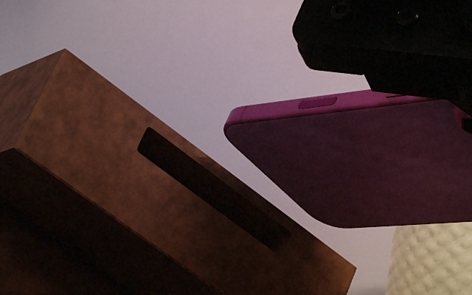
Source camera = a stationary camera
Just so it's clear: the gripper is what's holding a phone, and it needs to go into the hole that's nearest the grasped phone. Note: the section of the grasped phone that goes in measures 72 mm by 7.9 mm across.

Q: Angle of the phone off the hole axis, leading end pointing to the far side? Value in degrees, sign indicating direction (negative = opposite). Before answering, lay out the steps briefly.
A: Leading end at [272, 171]
50 mm back along its center line: [372, 162]
If it were straight, that would be at [358, 149]
The difference has a component of 11.7 px to the far side
At about 2.09 px/mm, that's 11.7 / 2.09 = 5.6 mm
Its back end leans asin(5.6 / 50) = 6° that way, so its leading end points to the near side
=> -6
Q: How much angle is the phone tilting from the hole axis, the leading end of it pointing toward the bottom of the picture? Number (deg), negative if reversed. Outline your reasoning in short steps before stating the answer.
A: Leading end at [272, 171]
50 mm back along its center line: [372, 162]
If it were straight, that would be at [358, 149]
The difference has a component of 15.6 px toward the bottom of the picture
At about 2.81 px/mm, that's 15.6 / 2.81 = 5.6 mm
Its back end leans asin(5.6 / 50) = 6° that way, so its leading end points toward the top of the picture
=> -6
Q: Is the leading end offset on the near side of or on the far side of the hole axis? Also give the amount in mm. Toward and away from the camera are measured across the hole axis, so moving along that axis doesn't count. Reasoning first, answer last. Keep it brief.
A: Leading end at [272, 171], hole at [216, 192]
Gap along the axis ≈ 13.3 mm
Pushed straight in, it lands at [251, 176]
Its miss has a component of 37.9 px to the far side
Scale that way ≈ 2.08 px/mm
Offset = 37.9 / 2.08 = 18.2 mm
=> Far side, 18.2 mm
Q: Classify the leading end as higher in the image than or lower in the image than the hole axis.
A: Higher
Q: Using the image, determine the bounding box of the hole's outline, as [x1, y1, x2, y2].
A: [136, 125, 292, 257]
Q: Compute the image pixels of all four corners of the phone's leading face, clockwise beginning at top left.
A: [228, 119], [321, 204], [314, 221], [220, 136]
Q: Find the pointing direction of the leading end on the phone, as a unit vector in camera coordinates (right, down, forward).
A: [-0.70, 0.08, 0.71]
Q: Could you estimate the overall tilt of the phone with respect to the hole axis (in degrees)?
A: 9°
